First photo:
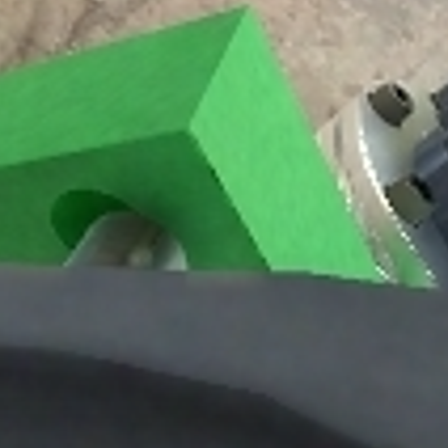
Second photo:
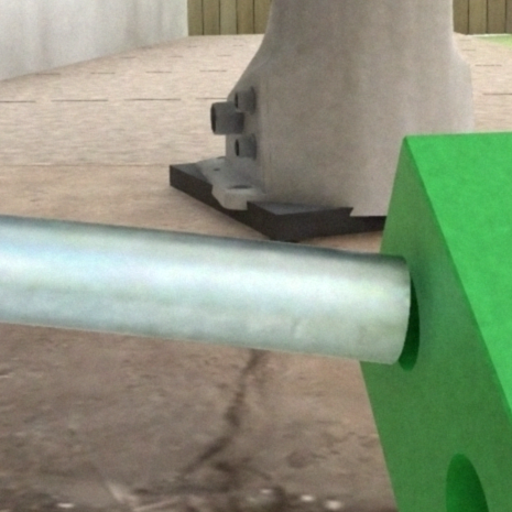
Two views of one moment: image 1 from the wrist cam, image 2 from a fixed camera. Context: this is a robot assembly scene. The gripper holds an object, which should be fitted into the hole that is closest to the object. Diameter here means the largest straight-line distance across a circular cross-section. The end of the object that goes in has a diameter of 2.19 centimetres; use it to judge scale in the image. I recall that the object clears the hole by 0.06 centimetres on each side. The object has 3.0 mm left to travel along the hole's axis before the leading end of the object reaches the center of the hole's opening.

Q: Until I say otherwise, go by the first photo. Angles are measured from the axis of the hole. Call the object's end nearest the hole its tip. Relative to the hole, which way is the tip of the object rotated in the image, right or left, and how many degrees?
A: Right, 4 degrees

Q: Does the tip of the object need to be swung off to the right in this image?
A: No.

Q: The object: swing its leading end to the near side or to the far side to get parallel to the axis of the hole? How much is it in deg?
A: near side, 8 deg

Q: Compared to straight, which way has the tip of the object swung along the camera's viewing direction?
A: Away from the camera

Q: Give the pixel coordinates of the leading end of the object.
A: (137, 254)

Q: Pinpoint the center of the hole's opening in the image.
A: (101, 231)

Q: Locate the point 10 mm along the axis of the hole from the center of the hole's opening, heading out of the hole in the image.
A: (83, 267)

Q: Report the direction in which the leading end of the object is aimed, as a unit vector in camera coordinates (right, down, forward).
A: [0.44, -0.65, 0.62]

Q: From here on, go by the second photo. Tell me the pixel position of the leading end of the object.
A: (399, 309)

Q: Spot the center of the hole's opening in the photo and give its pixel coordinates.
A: (402, 315)

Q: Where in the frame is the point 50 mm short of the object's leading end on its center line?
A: (148, 284)

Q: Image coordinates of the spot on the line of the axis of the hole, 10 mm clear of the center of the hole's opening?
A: (354, 317)

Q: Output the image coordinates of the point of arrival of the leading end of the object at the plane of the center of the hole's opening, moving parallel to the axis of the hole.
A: (414, 309)

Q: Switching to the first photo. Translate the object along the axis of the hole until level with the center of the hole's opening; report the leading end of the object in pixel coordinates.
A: (142, 244)

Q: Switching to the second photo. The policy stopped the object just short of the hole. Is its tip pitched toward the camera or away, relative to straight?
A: Its tip is pitched toward the camera.
